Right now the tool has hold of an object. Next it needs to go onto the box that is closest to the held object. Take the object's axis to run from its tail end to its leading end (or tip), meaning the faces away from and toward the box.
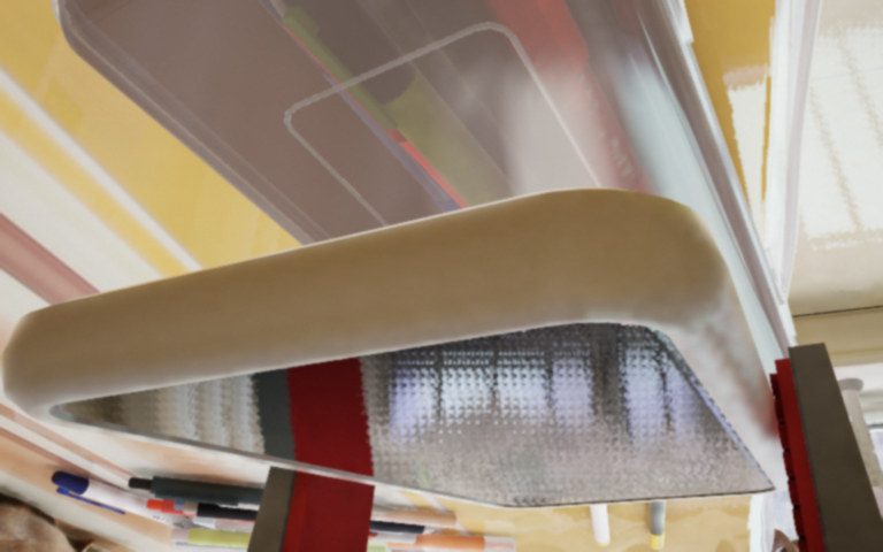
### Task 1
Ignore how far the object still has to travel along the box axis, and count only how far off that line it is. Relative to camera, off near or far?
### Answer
Near

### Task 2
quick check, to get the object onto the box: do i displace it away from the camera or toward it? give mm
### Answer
away from the camera, 11.1 mm

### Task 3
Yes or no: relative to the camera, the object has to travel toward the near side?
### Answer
No

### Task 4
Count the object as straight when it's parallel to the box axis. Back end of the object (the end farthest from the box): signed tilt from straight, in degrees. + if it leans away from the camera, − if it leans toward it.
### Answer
12.4°

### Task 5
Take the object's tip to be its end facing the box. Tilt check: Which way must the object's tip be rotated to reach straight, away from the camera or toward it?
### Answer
The tip must be rotated 12.4° away from the camera.

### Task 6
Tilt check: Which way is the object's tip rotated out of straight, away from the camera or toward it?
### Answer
The tip is rotated 12.4° toward the camera.

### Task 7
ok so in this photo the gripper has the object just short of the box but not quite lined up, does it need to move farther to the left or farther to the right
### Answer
farther to the right

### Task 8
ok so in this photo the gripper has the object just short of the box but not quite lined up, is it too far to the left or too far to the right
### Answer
too far to the left

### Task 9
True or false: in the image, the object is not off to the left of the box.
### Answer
False
